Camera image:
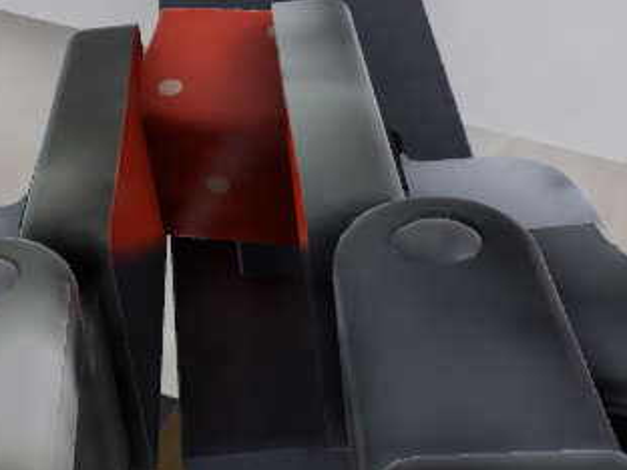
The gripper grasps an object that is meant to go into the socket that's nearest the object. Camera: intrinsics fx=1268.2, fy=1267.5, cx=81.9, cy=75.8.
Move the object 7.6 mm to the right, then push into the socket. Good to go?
No. Twist the object 15° anticlockwise, as seen from its rear end. Then make that move, and push it straight in.
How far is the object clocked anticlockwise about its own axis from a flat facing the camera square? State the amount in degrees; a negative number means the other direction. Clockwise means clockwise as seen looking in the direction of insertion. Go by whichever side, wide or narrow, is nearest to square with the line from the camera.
-16
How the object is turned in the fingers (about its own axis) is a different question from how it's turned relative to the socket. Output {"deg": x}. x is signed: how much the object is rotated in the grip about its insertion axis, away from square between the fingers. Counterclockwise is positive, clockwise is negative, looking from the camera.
{"deg": -14}
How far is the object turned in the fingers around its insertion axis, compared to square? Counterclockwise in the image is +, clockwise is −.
-14°
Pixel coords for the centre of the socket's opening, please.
(323, 200)
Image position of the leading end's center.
(242, 185)
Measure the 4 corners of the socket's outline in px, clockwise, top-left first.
(226, 150), (399, 127), (434, 256), (239, 280)
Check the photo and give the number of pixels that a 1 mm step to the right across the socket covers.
10.2
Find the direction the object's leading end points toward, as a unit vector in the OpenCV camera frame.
[0.17, 0.76, 0.63]
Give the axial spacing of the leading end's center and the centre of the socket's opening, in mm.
4.2
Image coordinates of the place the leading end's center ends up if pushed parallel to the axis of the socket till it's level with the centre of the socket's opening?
(247, 214)
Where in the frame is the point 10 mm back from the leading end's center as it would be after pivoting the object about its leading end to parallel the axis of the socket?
(229, 109)
